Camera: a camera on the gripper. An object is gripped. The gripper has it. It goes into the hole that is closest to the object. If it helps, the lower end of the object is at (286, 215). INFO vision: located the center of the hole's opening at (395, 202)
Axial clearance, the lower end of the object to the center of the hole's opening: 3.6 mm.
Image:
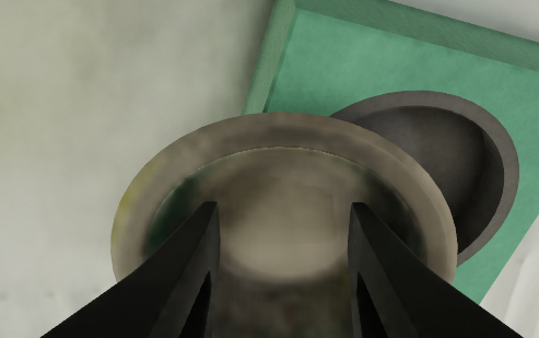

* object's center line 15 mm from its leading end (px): (284, 260)
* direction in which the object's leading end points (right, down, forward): [0.00, -0.41, 0.91]
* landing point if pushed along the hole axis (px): (284, 205)

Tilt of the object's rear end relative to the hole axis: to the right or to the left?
left

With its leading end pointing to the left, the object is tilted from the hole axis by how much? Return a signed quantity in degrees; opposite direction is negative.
-5

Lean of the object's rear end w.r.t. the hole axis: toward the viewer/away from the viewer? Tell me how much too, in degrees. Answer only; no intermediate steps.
toward, 6°

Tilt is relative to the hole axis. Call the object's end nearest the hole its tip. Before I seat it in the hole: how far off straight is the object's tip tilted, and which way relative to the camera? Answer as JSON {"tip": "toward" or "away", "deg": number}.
{"tip": "away", "deg": 6}

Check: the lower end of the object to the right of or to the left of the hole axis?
left

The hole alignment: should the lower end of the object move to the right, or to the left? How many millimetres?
right, 26.0 mm

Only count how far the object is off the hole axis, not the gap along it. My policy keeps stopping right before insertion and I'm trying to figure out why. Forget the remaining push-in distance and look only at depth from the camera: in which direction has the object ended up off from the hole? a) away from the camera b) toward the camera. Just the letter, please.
b

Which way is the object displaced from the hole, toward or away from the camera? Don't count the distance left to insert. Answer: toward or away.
toward
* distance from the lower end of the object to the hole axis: 27.3 mm
